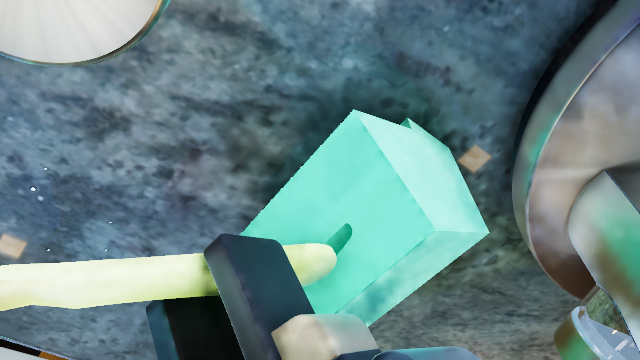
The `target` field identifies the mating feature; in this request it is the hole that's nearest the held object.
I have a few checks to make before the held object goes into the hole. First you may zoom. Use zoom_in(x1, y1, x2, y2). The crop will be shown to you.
zoom_in(40, 0, 400, 360)
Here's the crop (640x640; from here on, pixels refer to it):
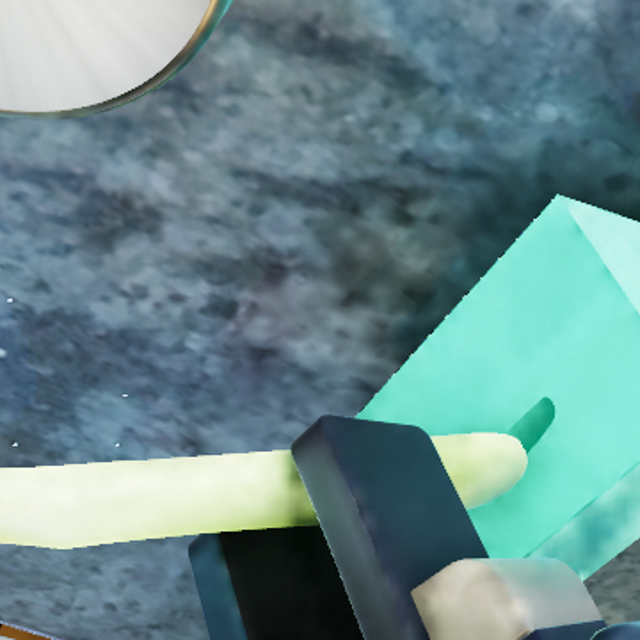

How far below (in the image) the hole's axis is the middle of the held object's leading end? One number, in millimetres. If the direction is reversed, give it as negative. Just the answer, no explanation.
5.9

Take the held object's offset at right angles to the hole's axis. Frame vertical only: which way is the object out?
Toward the bottom

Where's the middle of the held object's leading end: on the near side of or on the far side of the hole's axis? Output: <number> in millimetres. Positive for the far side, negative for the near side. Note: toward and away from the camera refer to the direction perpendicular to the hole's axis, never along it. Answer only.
-0.5

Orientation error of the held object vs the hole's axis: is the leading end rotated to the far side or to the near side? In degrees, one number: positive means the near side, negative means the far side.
-4
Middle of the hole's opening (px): (516, 443)
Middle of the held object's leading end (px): (509, 475)
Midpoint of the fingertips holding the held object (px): (306, 481)
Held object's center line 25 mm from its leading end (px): (418, 484)
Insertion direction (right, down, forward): [0.66, 0.10, 0.75]
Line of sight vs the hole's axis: 40 degrees
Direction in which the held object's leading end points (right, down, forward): [0.60, 0.08, 0.79]
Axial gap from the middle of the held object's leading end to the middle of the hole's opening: 2.9 mm
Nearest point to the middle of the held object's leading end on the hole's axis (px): (506, 443)
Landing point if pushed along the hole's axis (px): (519, 474)
